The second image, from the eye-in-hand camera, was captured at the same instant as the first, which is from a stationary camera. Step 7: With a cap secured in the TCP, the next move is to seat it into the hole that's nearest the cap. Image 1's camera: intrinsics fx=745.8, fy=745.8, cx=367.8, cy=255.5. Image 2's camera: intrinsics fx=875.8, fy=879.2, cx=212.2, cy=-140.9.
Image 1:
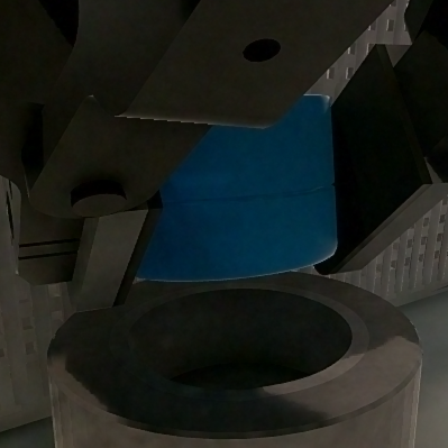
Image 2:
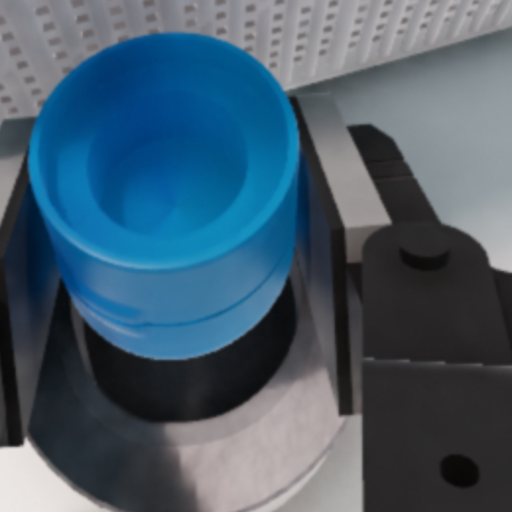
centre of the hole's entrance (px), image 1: x=242, y=332
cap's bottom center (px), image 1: x=233, y=262
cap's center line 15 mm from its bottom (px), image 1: x=224, y=165
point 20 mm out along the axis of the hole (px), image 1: x=242, y=209
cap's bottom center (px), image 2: x=179, y=239
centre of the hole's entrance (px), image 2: x=184, y=286
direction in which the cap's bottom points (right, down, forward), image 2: [0.05, 0.79, 0.61]
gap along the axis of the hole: 10.5 mm
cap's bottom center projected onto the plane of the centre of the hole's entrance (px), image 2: x=182, y=261
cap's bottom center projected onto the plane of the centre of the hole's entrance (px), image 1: x=234, y=323

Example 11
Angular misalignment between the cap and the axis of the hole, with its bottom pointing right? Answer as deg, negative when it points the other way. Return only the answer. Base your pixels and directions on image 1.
5

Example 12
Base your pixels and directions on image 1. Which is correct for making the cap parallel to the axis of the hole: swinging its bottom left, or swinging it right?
left

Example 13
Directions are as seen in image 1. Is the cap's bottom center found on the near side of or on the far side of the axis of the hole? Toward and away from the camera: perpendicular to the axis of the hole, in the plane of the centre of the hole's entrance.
far side

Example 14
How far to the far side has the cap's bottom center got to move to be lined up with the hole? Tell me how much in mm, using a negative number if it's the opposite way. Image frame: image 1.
-3.2

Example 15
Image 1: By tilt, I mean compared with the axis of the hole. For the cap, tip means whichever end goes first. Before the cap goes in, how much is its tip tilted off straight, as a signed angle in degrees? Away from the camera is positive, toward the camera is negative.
-11°

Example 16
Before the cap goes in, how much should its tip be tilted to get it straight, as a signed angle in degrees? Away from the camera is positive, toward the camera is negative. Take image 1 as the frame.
+11°

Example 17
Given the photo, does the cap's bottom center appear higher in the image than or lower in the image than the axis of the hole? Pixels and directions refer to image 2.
higher

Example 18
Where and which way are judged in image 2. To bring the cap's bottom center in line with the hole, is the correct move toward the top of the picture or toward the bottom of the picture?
down
